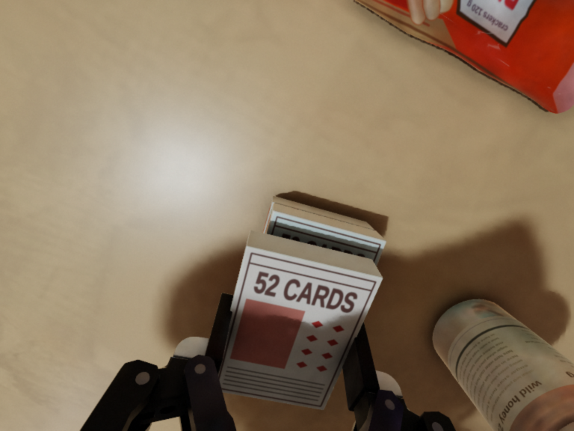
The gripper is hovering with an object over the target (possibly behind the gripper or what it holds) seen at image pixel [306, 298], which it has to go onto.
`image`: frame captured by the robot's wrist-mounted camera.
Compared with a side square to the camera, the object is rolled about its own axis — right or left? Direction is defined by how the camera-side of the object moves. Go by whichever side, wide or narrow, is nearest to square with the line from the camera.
right
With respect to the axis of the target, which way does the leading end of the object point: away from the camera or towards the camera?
towards
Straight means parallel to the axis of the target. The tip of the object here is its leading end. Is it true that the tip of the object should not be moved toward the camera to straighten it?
Yes
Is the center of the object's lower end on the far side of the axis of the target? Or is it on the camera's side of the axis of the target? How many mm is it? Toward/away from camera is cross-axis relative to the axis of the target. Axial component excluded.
far side, 5.2 mm
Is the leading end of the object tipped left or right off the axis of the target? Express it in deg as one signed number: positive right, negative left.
1
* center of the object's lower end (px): (289, 314)
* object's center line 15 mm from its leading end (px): (289, 334)
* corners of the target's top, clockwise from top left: (272, 209), (388, 240), (335, 372), (232, 350)
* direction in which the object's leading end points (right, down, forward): [-0.02, -0.35, 0.94]
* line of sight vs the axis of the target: 31 degrees
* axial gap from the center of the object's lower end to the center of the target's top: 6.5 mm
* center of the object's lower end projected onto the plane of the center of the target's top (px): (288, 308)
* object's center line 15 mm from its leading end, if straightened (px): (290, 331)
